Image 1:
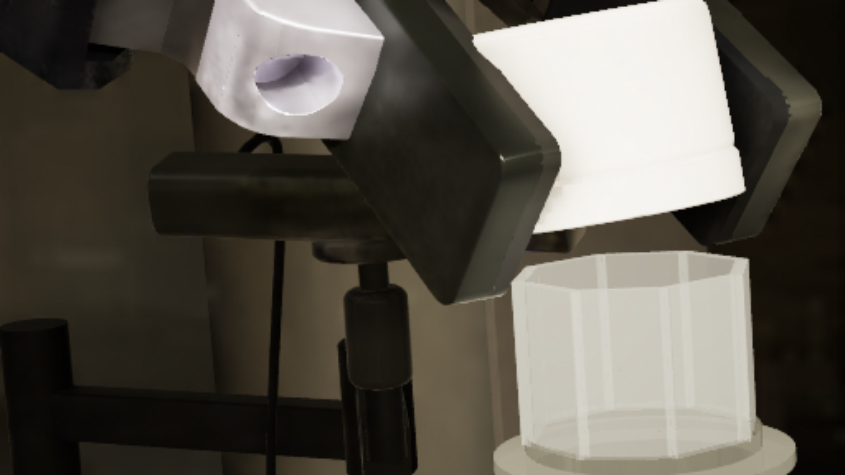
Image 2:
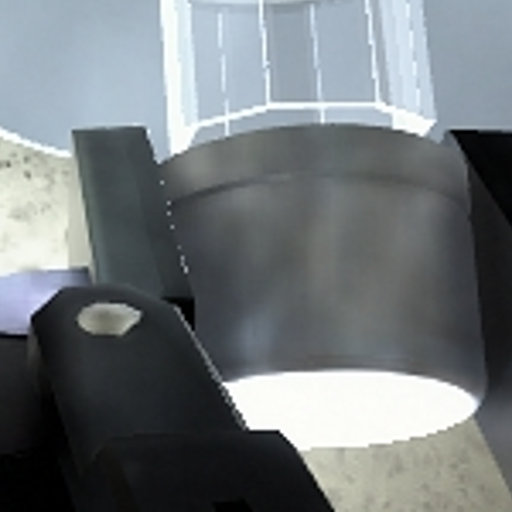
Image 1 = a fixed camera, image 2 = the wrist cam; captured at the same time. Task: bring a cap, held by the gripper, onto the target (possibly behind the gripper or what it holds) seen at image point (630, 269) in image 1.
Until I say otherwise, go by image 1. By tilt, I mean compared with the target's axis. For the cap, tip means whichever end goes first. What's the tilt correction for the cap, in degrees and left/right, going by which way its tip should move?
6.6° left
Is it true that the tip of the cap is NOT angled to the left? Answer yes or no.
yes
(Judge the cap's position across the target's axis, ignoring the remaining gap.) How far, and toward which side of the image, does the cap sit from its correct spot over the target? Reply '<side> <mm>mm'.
left 2.9mm
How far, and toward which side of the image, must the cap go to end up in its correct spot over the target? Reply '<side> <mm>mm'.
right 2.9mm
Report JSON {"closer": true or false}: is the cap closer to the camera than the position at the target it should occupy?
{"closer": false}
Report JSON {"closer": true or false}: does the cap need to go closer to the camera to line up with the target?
{"closer": true}
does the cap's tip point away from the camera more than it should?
no
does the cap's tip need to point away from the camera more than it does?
yes
